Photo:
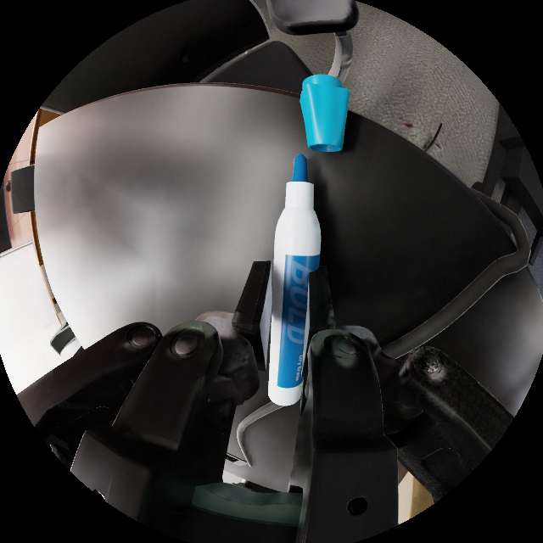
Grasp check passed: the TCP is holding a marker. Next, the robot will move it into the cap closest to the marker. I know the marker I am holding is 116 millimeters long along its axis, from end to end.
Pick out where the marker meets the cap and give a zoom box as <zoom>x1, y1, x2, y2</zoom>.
<zoom>230, 110, 350, 230</zoom>
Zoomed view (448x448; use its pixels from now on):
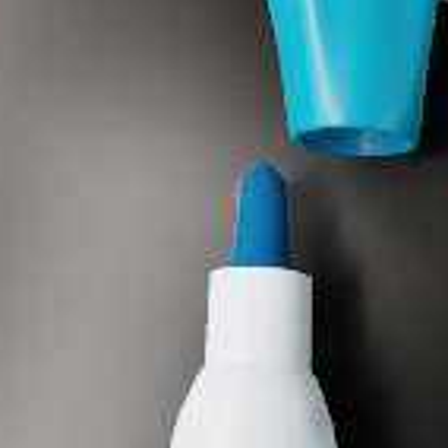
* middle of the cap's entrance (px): (354, 142)
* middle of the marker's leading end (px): (263, 165)
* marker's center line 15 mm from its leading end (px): (260, 305)
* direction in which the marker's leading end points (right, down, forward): [0.03, -0.96, -0.26]
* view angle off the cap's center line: 75.9°
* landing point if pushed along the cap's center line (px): (263, 146)

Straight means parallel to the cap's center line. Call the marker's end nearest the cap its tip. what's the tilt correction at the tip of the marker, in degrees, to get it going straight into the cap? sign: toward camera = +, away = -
+7.2°

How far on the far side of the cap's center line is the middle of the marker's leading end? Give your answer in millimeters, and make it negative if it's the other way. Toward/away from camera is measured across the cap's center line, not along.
4
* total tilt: 7.3°
